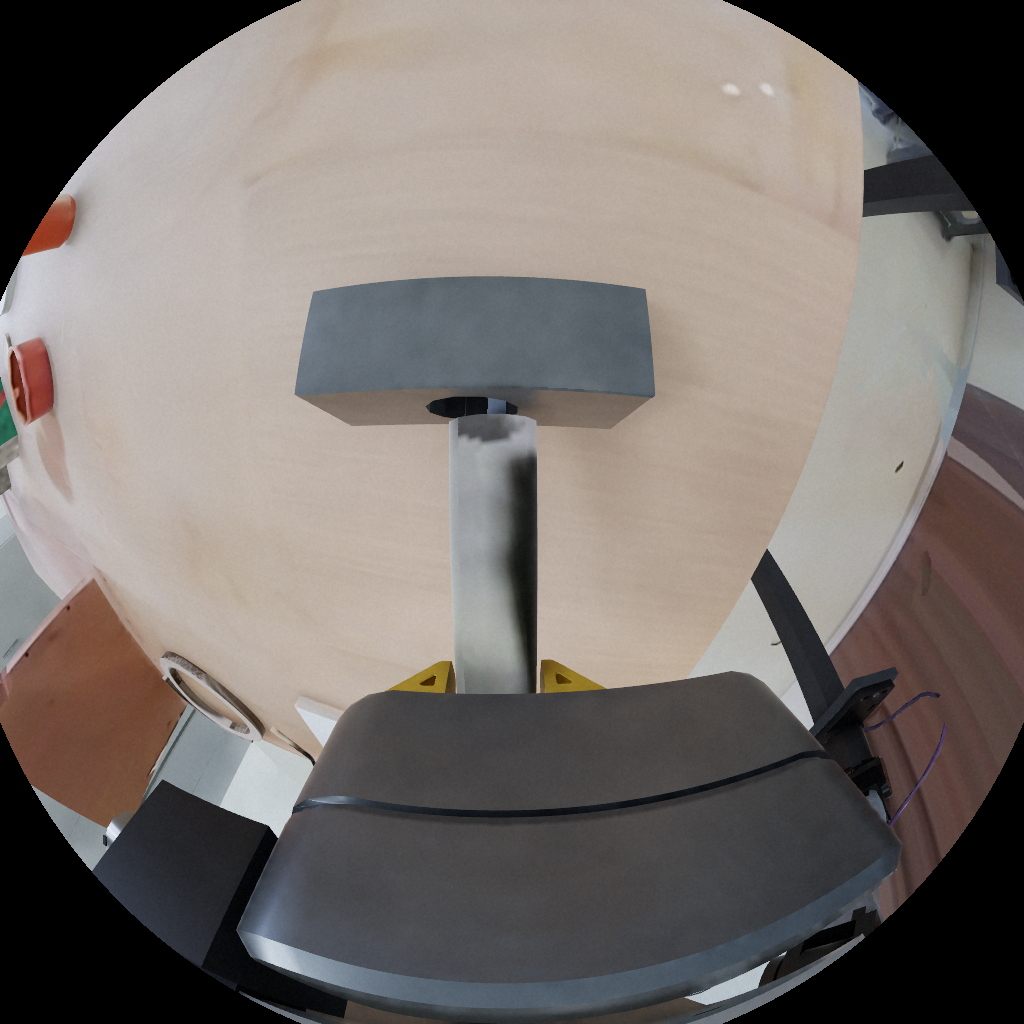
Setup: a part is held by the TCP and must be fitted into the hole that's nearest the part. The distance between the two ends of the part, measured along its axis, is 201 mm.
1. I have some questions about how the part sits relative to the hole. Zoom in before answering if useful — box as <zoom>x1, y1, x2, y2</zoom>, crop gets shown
<zoom>290, 350, 660, 720</zoom>
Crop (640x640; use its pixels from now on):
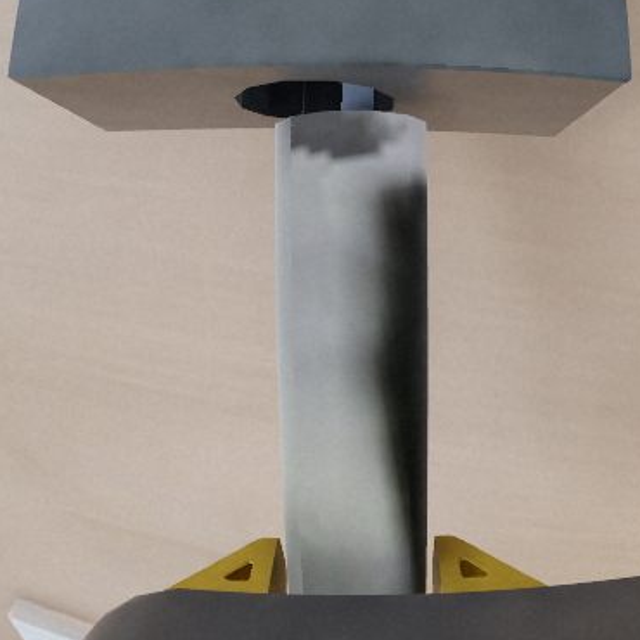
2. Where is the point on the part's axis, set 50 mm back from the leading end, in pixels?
[349, 405]
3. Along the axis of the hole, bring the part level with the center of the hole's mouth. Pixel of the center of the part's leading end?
[351, 102]
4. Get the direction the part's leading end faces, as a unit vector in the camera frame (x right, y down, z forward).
[0.01, -1.00, -0.04]
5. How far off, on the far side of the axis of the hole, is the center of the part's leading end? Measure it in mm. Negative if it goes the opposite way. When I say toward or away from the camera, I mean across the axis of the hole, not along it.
-0.8
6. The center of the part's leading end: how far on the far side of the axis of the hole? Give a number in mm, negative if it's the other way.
-0.8
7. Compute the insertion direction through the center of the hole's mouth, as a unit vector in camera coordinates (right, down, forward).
[0.02, -1.00, -0.01]
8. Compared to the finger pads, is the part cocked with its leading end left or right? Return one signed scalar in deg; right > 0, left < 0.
1.0
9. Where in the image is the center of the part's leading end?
[351, 124]
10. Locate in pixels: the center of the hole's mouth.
[315, 102]
